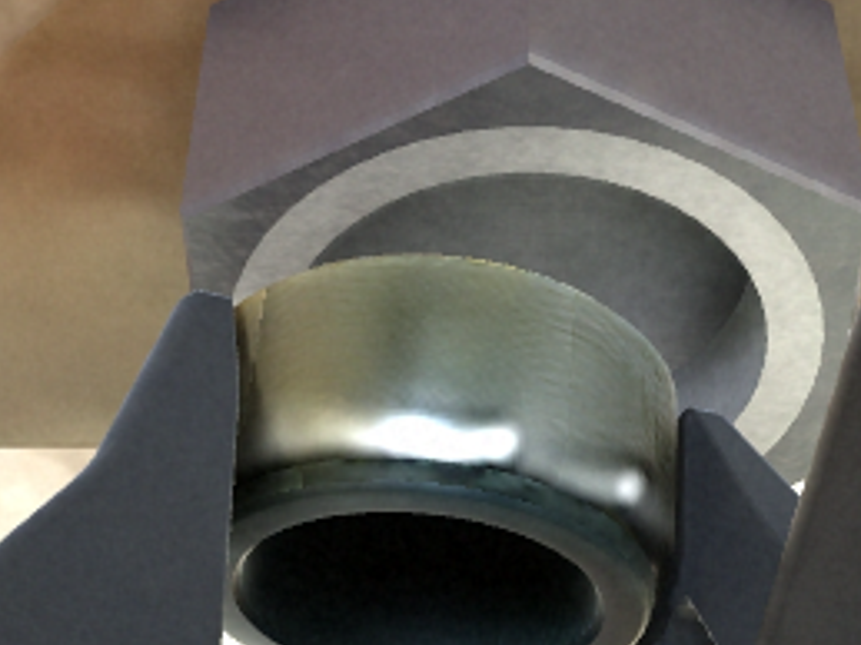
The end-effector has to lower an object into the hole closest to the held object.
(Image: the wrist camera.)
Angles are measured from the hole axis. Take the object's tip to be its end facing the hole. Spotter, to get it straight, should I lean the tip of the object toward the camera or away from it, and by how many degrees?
Away from the camera, 10.2°
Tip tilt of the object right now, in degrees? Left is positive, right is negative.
-4.3°
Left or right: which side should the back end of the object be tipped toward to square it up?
Right
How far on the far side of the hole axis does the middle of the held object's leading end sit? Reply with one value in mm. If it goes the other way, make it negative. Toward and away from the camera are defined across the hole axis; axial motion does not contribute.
-4
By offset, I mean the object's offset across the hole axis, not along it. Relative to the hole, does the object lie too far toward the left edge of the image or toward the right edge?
It lies too far toward the left edge.
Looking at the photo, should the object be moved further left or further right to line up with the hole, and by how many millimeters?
Further right, 7 mm
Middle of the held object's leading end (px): (438, 386)
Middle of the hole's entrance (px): (524, 353)
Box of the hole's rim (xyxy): [283, 172, 767, 508]
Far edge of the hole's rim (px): (522, 508)
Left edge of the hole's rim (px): (282, 354)
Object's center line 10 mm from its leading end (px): (427, 504)
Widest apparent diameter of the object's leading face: 474 px
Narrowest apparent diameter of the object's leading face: 256 px
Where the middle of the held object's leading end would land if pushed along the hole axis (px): (439, 316)
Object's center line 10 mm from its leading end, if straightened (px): (437, 490)
